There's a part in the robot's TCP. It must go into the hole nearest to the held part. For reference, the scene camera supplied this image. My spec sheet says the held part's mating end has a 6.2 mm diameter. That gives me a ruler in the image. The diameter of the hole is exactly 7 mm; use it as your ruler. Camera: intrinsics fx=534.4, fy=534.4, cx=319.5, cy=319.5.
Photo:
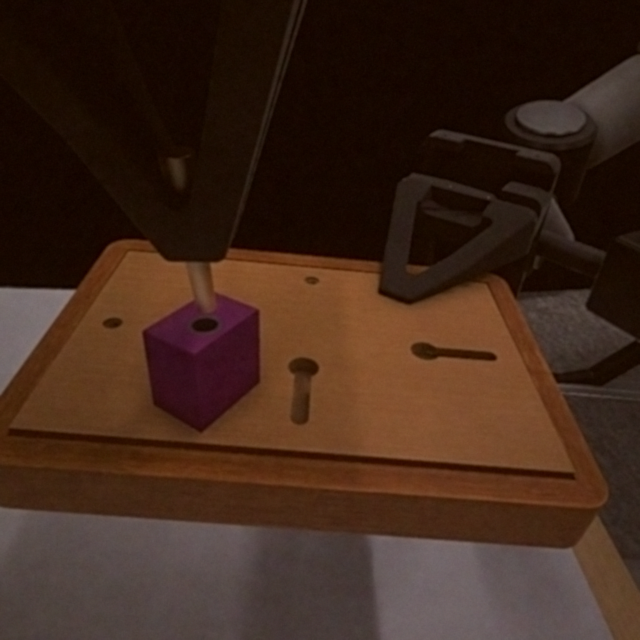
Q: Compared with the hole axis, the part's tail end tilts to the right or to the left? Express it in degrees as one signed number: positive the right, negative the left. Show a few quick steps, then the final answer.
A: Lower end at [206, 307]
30 mm back along its center line: [185, 199]
If it were straight, that would be at [198, 195]
The difference has a component of 13.1 px to the left
At about 4.52 px/mm, that's 13.1 / 4.52 = 2.9 mm
Its tail end leans asin(2.9 / 30) = 6° that way, so its lower end points to the right
Final answer: -6
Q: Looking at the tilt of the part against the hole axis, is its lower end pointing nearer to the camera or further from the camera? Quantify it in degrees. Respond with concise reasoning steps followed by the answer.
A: Lower end at [206, 307]
30 mm back along its center line: [185, 199]
If it were straight, that would be at [198, 195]
The difference has a component of 2.4 px nearer to the camera
At about 1.57 px/mm, that's 2.4 / 1.57 = 1.5 mm
Its tail end leans asin(1.5 / 30) = 3° that way, so its lower end points further from the camera
Final answer: Further, 3 deg
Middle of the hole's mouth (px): [204, 325]
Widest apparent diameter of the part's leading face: 20 px
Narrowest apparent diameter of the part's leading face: 11 px
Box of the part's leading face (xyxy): [196, 301, 216, 313]
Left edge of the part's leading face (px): [196, 308]
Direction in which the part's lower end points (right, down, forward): [0.03, 0.80, 0.60]
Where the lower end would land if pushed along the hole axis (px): [207, 324]
